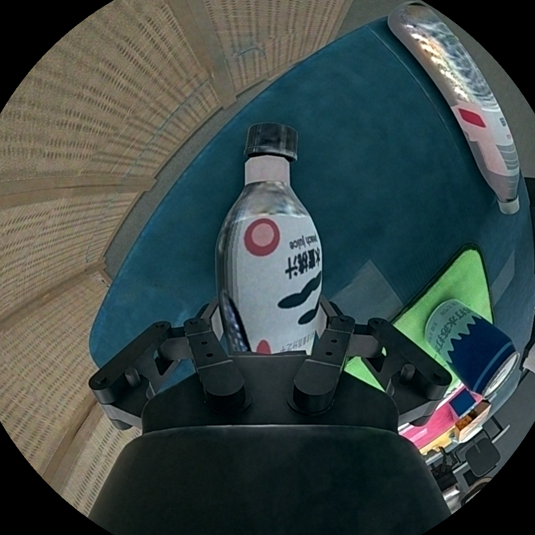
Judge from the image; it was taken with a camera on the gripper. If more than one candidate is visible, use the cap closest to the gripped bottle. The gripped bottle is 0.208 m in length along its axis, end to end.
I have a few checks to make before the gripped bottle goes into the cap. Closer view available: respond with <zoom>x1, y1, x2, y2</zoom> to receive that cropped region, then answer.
<zoom>210, 120, 400, 310</zoom>
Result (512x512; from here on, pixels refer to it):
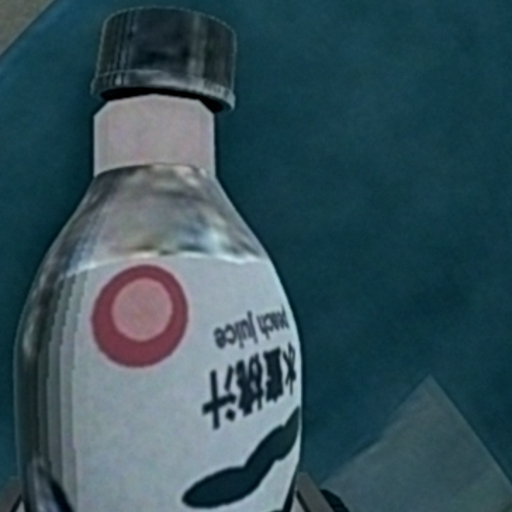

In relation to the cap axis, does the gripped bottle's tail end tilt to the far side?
No

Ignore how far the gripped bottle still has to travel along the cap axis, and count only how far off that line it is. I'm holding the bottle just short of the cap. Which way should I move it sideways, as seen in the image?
Right.

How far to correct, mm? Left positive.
-1.6 mm

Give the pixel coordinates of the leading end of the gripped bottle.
(153, 114)

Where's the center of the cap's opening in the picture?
(162, 101)

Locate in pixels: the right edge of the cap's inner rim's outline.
(224, 109)

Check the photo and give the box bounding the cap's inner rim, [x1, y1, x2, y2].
[99, 86, 224, 114]

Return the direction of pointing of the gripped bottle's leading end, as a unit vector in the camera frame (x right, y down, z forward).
[-0.02, -0.98, -0.18]

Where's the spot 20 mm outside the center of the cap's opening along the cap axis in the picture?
(153, 182)

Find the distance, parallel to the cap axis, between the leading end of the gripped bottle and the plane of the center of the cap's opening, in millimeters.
3.1 mm

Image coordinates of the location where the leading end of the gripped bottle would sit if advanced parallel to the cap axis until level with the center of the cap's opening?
(155, 101)

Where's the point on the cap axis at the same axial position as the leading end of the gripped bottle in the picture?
(160, 113)
